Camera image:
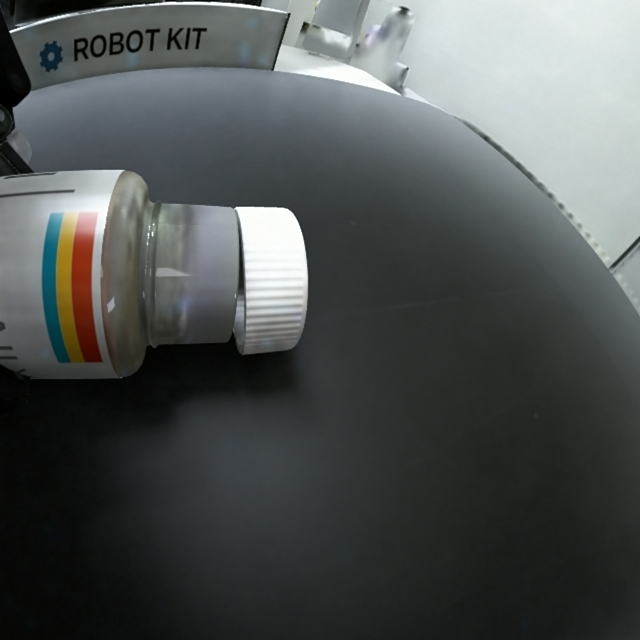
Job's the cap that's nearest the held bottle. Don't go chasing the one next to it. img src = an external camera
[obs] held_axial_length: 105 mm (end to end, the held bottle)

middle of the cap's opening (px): [234, 281]
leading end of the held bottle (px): [224, 274]
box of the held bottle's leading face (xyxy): [215, 207, 239, 342]
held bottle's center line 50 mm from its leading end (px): [39, 275]
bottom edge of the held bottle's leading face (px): [223, 341]
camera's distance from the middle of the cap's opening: 8.8 cm
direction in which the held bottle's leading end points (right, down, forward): [0.89, -0.02, 0.45]
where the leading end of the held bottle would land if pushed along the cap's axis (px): [236, 274]
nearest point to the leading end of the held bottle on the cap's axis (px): [223, 281]
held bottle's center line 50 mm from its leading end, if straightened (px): [46, 289]

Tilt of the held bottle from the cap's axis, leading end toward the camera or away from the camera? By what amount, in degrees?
away, 5°

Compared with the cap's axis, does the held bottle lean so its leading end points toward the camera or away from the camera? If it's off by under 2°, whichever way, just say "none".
away

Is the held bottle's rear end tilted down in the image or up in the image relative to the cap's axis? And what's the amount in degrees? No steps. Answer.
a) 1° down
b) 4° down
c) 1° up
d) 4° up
d

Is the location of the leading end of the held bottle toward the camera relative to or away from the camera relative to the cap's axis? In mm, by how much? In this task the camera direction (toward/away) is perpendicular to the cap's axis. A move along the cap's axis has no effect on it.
Can't tell exactly from this view: probably between 6 mm toward and 5 mm away. A closer look or another angle would help.
